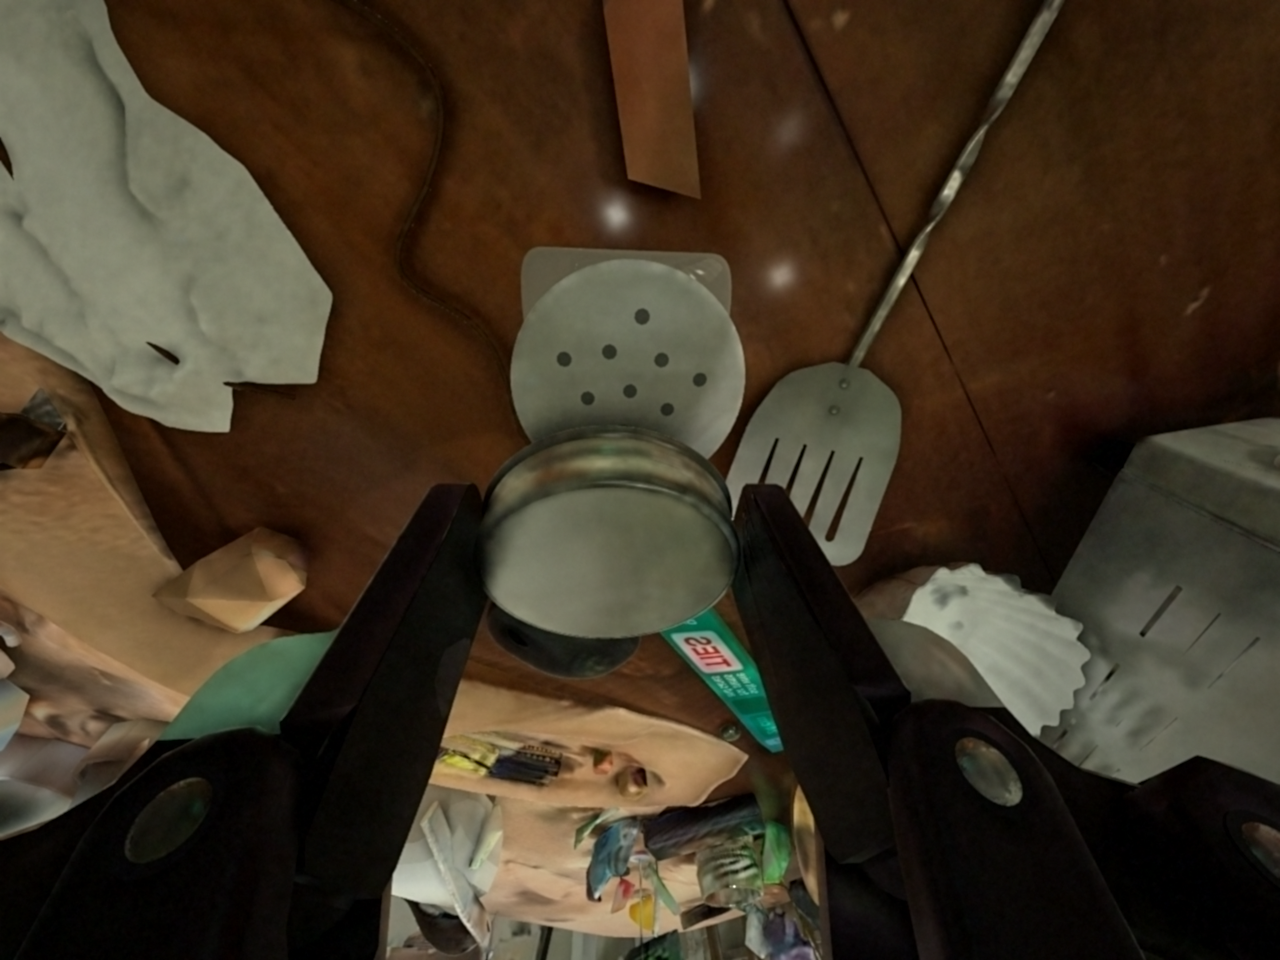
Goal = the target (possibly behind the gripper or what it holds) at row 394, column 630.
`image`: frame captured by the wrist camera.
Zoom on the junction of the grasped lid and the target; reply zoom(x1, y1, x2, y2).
zoom(400, 170, 1000, 770)
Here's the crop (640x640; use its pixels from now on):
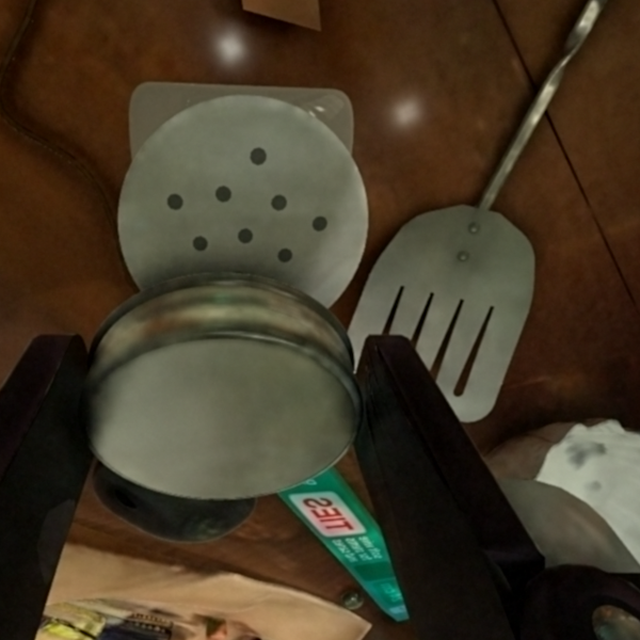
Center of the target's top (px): (245, 239)
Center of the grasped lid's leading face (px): (224, 379)
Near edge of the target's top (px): (244, 93)
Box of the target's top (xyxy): [116, 94, 369, 345]
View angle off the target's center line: 18°
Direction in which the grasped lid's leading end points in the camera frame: [-0.05, -0.66, 0.75]
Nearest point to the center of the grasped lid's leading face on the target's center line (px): (246, 251)
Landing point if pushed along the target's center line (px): (224, 362)
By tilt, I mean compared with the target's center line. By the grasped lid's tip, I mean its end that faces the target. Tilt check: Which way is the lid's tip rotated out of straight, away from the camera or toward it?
The tip is rotated 11° toward the camera.
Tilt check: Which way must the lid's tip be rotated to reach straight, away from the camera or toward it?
The tip must be rotated 11° away from the camera.
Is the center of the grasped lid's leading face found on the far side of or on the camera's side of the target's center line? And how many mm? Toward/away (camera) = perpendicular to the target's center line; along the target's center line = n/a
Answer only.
23.1 mm to the far side
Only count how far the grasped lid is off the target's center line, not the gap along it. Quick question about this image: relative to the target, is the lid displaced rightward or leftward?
It's displaced leftward.
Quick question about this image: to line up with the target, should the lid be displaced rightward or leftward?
It should be displaced rightward.
